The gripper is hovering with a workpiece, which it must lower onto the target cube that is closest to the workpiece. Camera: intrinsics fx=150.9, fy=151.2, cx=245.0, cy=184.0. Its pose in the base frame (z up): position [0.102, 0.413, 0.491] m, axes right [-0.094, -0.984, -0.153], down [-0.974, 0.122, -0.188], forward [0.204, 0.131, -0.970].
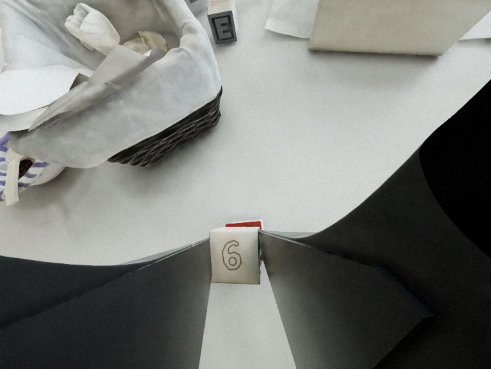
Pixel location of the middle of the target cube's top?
[244, 241]
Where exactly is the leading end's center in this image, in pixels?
[241, 246]
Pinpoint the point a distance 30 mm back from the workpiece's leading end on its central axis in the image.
[233, 256]
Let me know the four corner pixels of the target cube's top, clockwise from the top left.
[224, 223], [260, 220], [265, 260], [227, 262]
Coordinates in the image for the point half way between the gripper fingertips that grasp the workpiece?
[234, 239]
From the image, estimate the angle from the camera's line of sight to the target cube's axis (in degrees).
13.3°
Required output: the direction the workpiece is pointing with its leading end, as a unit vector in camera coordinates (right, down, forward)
[0.14, 0.19, 0.97]
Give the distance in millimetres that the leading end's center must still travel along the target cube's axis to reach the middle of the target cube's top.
Can't tell exactly from nearly end-on: probably 0 to 11 mm. A side view would help.
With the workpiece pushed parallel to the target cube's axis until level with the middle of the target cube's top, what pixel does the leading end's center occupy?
[242, 245]
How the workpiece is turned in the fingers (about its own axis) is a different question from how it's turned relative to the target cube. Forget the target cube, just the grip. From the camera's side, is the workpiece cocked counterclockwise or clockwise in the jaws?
clockwise
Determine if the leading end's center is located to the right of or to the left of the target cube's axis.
Left
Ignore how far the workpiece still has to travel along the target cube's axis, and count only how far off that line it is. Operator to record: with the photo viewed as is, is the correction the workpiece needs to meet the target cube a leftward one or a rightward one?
Rightward
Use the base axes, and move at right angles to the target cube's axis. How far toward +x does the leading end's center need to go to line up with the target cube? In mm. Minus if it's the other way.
3.2
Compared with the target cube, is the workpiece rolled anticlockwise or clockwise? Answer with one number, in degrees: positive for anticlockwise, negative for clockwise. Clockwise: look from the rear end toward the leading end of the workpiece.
-4.2
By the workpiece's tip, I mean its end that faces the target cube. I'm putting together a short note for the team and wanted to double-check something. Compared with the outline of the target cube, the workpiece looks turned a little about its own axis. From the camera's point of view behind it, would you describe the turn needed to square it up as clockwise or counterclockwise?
Counterclockwise
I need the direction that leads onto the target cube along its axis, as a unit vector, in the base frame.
[0.00, 0.00, -1.00]
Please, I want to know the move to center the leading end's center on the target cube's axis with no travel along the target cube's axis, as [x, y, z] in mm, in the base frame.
[3.2, -2.1, 0.0]
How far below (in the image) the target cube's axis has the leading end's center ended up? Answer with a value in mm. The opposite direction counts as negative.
3.3
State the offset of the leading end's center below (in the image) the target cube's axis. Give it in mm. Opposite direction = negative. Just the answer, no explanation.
3.3
